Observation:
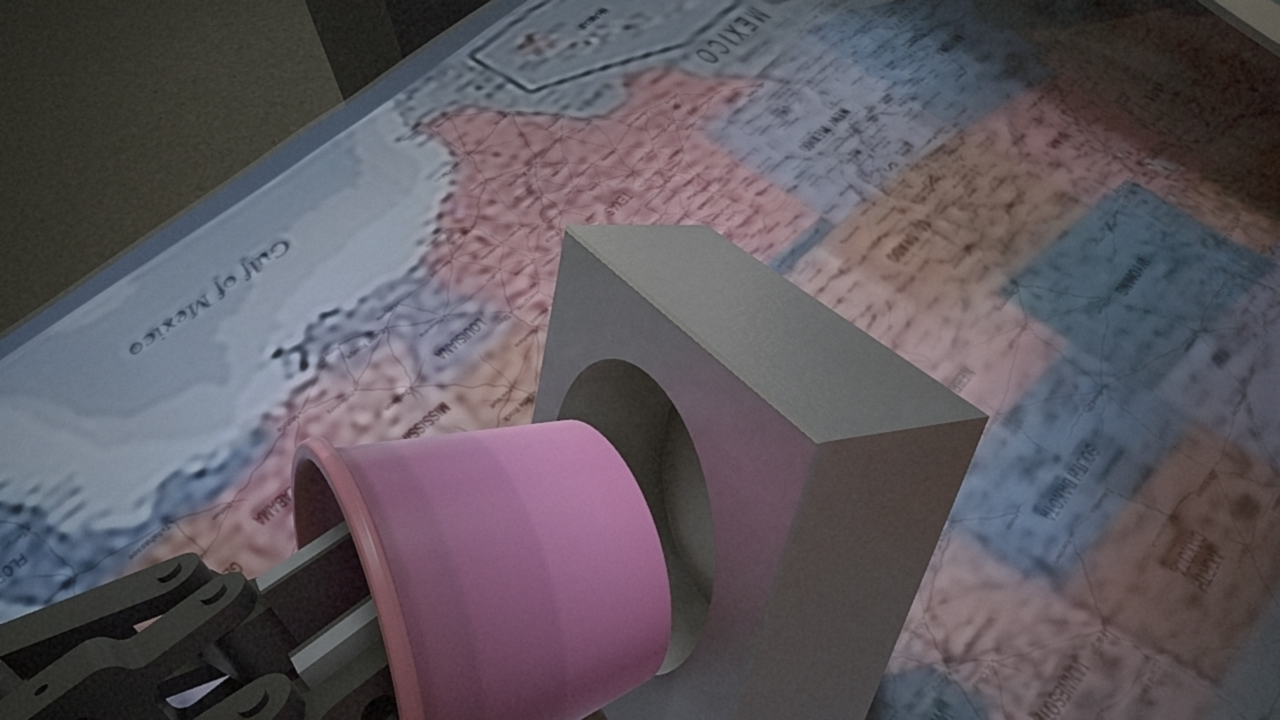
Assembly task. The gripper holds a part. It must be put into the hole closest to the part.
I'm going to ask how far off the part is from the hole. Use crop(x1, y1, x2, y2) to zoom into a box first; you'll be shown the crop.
crop(270, 80, 910, 720)
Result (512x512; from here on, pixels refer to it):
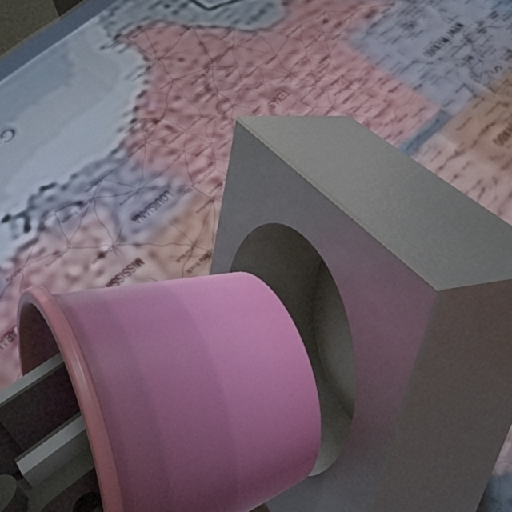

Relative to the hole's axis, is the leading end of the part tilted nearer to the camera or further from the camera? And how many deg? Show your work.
Leading end at (263, 375)
30 mm back along its center line: (154, 411)
If it were straight, that would be at (154, 397)
The difference has a component of 2.8 px further from the camera
At about 1.46 px/mm, that's 2.8 / 1.46 = 1.9 mm
Its back end leans asin(1.9 / 30) = 4° that way, so its leading end points nearer to the camera
=> Nearer, 4°

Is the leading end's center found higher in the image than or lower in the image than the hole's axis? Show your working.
Leading end at (263, 375), hole at (281, 347)
Gap along the axis ≈ 5.3 mm
Pushed straight in, it lands at (280, 372)
Its miss has a component of 23.9 px toward the bottom of the picture
Scale that way ≈ 3.85 px/mm
Offset = 23.9 / 3.85 = 6.2 mm
=> Lower

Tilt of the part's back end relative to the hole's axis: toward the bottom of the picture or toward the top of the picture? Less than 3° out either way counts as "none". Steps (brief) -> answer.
Leading end at (263, 375)
30 mm back along its center line: (154, 411)
If it were straight, that would be at (154, 397)
The difference has a component of 13.7 px toward the bottom of the picture
At about 4.23 px/mm, that's 13.7 / 4.23 = 3.2 mm
Its back end leans asin(3.2 / 30) = 6° that way, so its leading end points toward the top of the picture
=> Down

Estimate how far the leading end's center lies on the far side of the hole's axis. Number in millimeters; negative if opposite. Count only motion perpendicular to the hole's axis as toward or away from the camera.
+2.5

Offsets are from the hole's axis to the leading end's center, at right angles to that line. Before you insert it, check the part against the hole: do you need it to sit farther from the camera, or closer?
Closer
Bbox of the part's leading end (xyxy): [215, 270, 322, 482]
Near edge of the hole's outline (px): (351, 332)
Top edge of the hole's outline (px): (258, 226)
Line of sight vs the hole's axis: 60°
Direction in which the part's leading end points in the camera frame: [0.85, -0.19, 0.49]
